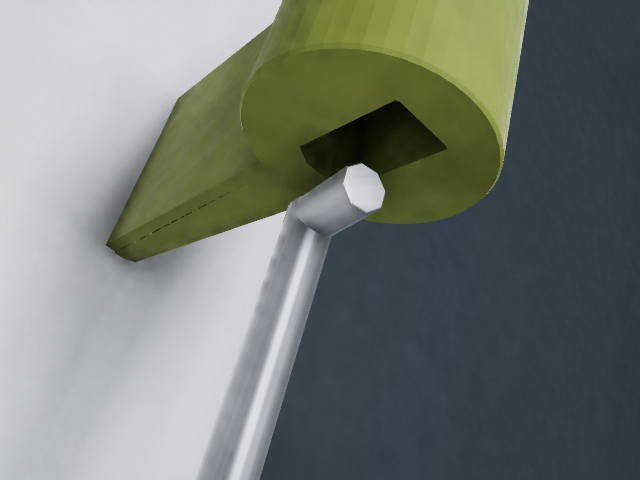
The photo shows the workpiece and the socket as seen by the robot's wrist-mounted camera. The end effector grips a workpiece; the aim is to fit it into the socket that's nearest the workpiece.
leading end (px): (335, 189)
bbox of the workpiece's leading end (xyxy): [294, 157, 382, 214]
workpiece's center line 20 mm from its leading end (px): (299, 308)
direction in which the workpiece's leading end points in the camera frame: [0.26, -0.83, 0.49]
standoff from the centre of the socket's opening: 4.3 mm
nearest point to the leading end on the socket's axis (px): (359, 173)
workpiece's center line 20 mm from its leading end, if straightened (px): (298, 308)

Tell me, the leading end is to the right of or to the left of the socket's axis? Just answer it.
left

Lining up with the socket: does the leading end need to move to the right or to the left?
right

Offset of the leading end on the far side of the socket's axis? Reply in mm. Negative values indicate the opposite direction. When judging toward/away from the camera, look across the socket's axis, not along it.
5.6

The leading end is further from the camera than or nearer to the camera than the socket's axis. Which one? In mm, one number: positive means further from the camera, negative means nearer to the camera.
5.6

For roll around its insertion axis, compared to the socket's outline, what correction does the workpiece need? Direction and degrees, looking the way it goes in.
Clockwise 10.0°

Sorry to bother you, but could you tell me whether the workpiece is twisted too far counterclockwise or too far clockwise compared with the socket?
Counterclockwise

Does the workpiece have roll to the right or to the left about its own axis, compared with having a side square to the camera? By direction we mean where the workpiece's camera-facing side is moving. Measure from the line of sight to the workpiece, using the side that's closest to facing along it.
right

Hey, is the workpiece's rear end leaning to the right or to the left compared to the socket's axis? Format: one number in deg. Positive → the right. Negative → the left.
0.1

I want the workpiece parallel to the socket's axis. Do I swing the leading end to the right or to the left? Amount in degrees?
right, 0.1 deg
